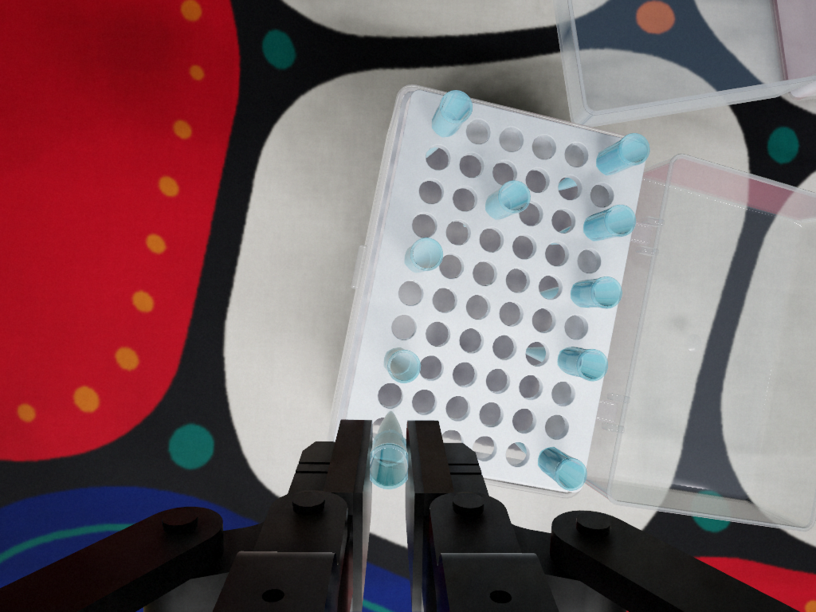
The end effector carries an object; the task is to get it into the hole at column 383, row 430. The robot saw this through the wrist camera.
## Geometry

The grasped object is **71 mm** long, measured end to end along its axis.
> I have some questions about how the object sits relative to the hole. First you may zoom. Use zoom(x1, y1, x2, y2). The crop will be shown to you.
zoom(350, 340, 450, 440)
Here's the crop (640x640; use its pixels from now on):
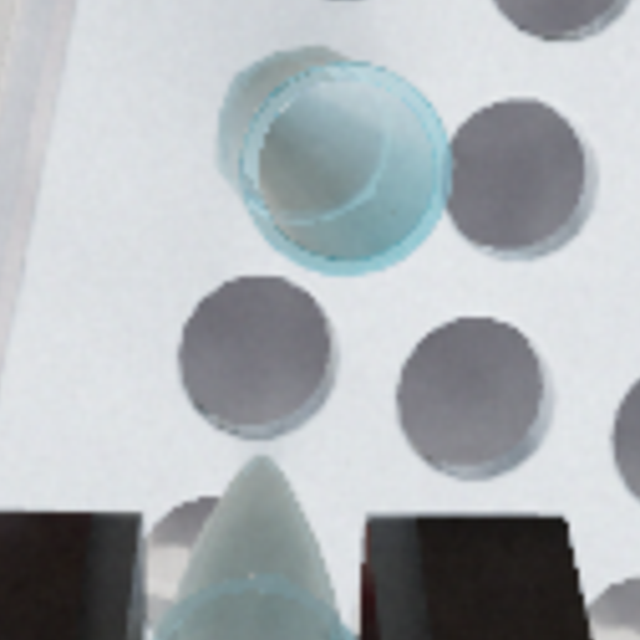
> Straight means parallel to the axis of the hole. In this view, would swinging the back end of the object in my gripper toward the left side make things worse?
Yes
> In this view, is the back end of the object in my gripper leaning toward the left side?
Yes
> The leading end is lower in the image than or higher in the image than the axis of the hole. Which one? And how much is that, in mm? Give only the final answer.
5.0 mm higher
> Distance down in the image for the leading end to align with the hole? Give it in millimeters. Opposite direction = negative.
5.0
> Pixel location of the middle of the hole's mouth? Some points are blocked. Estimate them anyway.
(215,576)
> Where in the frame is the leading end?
(260,469)
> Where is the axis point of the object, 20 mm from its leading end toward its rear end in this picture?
(258,541)
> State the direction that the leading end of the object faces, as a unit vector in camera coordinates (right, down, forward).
[-0.02, 0.00, 1.00]
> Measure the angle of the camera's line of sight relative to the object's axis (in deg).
9
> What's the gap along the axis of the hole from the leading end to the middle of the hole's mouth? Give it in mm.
Can't tell exactly from nearly end-on: probably 0 to 5 mm. A side view would help.
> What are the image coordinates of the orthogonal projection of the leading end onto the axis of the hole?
(215,577)
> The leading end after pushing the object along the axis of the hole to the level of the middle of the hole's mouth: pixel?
(260,468)
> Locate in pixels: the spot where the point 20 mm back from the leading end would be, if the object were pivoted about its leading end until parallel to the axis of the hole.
(304,539)
